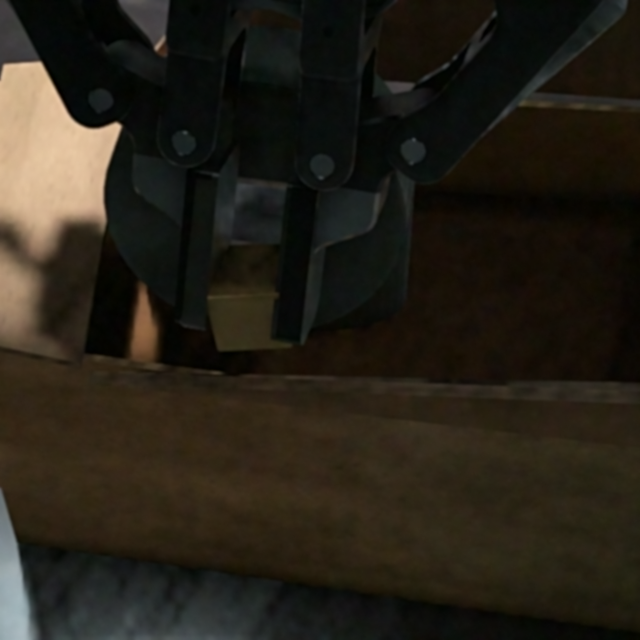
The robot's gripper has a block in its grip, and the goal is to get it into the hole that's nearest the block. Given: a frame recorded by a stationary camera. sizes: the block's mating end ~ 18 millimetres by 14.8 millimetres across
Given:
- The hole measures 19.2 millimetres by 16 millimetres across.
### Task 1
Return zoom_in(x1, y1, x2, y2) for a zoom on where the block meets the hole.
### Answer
zoom_in(160, 150, 370, 360)
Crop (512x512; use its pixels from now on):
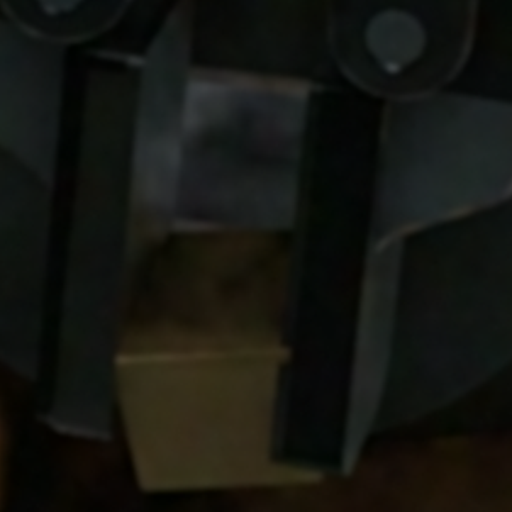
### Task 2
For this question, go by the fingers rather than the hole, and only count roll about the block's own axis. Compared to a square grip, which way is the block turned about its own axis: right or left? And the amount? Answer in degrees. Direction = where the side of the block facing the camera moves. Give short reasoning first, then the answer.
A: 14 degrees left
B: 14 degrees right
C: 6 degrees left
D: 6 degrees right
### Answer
Across its leading end, its midline runs from (167, 295) to (353, 293)
Square in the fingers, that would run from (165, 275) to (354, 313)
So it's rolled about 14° left
=> A
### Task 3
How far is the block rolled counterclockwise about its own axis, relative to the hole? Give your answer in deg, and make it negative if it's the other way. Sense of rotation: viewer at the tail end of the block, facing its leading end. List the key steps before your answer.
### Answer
Across its leading end, its midline runs from (167, 295) to (353, 293)
Matched to the hole, that would run from (165, 276) to (354, 312)
So it's rolled about 14° counterclockwise
=> 14
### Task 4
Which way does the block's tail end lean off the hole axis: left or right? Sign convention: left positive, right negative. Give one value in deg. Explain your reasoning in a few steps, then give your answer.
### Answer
Leading end at (259, 294)
20 mm back along its center line: (202, 424)
If it were straight, that would be at (228, 428)
The difference has a component of 25.5 px left
At about 11.38 px/mm, that's 25.5 / 11.38 = 2.2 mm
Its tail end leans asin(2.2 / 20) = 6° that way, so its leading end points right
=> 6
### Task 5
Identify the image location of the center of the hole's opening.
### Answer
(228, 156)
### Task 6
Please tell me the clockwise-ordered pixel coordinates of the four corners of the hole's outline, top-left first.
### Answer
(129, 74), (333, 98), (324, 237), (124, 213)
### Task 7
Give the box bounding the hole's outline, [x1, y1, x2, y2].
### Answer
[124, 74, 333, 237]
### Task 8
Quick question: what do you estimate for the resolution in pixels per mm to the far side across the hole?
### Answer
8.6
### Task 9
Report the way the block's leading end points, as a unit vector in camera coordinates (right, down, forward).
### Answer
[0.23, -0.59, 0.77]
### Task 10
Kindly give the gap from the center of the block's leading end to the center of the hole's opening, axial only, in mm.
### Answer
20.6
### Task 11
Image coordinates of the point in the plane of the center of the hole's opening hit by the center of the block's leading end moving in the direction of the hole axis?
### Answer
(290, 165)
